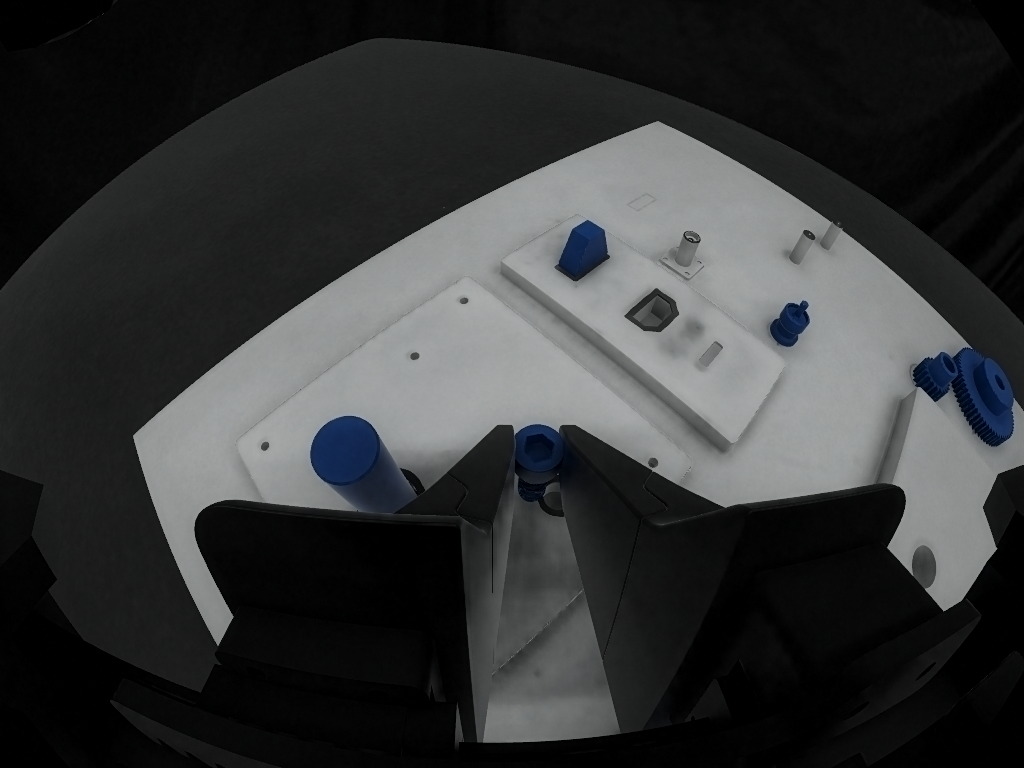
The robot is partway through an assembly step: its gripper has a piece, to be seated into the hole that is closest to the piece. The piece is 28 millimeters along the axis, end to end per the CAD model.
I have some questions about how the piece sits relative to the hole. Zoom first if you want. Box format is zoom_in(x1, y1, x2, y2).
zoom_in(480, 400, 640, 560)
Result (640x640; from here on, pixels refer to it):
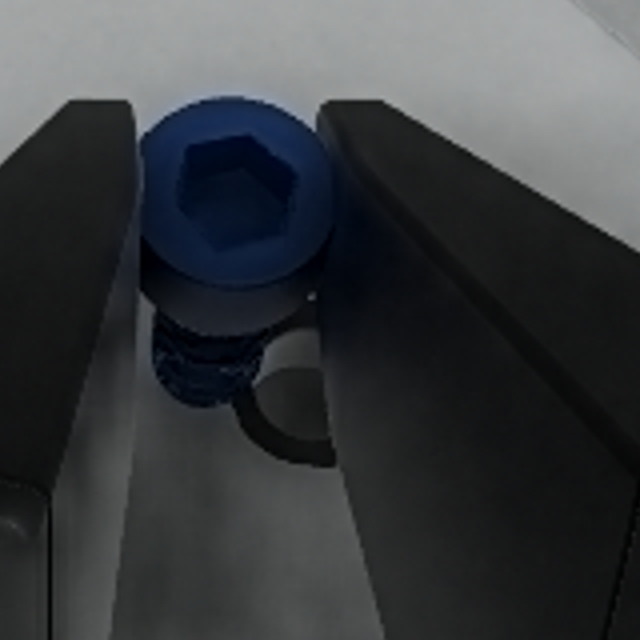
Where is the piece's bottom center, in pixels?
(205, 355)
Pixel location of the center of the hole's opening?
(313, 383)
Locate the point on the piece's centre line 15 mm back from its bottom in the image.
(219, 276)
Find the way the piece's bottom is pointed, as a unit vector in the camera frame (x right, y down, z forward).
[-0.02, 0.56, 0.83]
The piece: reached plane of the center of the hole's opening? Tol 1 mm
Yes
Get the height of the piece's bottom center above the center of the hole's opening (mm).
0
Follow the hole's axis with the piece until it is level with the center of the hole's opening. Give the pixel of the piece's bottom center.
(205, 357)
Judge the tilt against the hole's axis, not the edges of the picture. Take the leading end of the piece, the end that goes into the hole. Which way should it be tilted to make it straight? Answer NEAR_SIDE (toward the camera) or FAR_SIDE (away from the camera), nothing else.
FAR_SIDE
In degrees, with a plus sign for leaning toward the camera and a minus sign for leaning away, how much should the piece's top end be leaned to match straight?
+2.8°
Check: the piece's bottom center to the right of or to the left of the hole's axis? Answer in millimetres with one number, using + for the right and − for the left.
-8
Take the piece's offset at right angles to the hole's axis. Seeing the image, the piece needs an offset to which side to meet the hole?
The right
